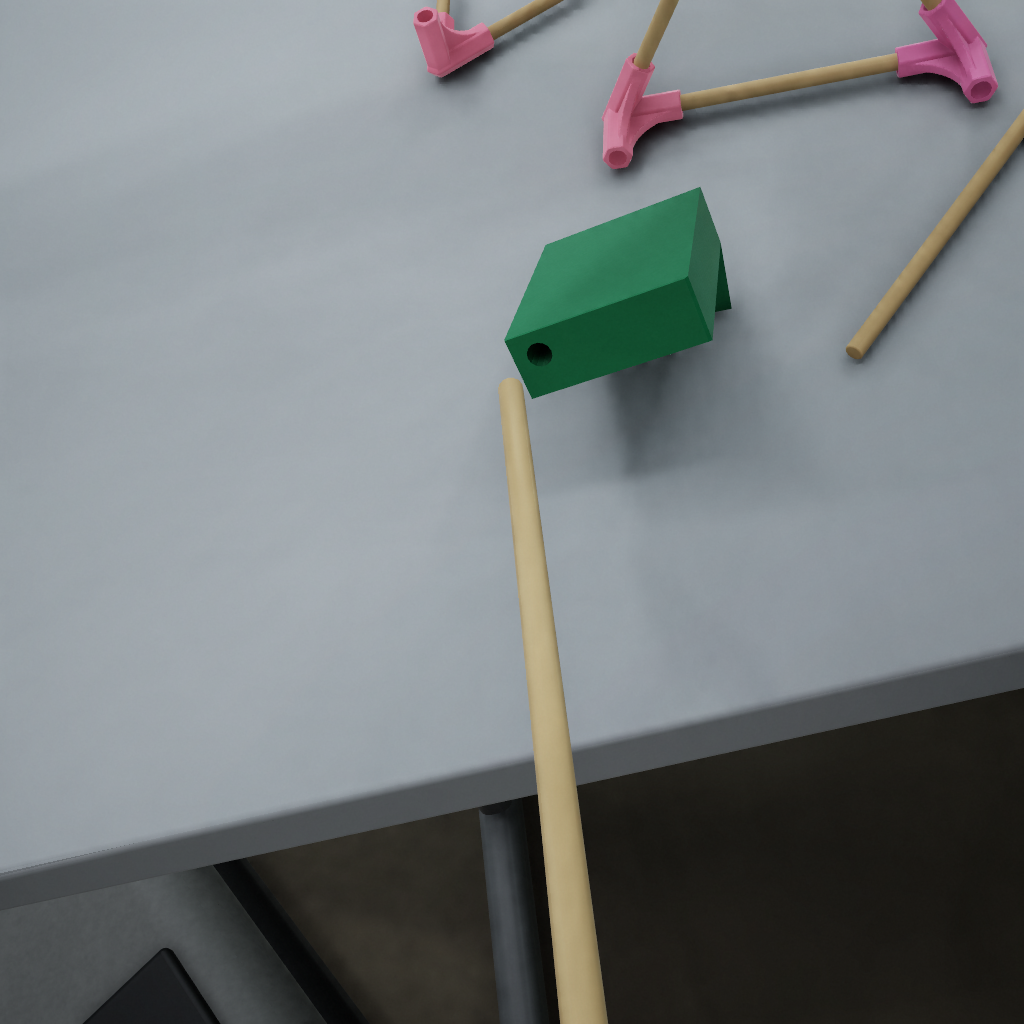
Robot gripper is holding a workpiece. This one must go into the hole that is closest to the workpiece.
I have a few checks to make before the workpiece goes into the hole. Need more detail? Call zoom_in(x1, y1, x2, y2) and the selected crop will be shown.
zoom_in(310, 240, 620, 550)
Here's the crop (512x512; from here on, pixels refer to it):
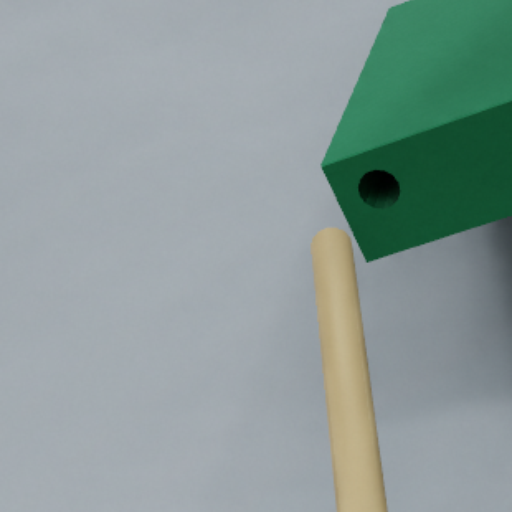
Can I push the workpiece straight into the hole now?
Not yet. Tilt the workpiece's back end 13.6° left, pivoting on its leading end. Move the workpiece 3.1 mm right and 7.8 mm to the far side. Then guide it straight in.
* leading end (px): [331, 243]
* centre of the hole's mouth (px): [379, 189]
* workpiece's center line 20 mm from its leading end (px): [342, 337]
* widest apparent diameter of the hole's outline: 42 px
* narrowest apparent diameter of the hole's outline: 38 px
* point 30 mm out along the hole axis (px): [339, 298]
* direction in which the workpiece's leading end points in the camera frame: [-0.06, -0.59, 0.81]
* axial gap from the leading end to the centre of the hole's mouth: 32.3 mm
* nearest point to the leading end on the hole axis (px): [335, 308]
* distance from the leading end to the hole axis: 8.4 mm
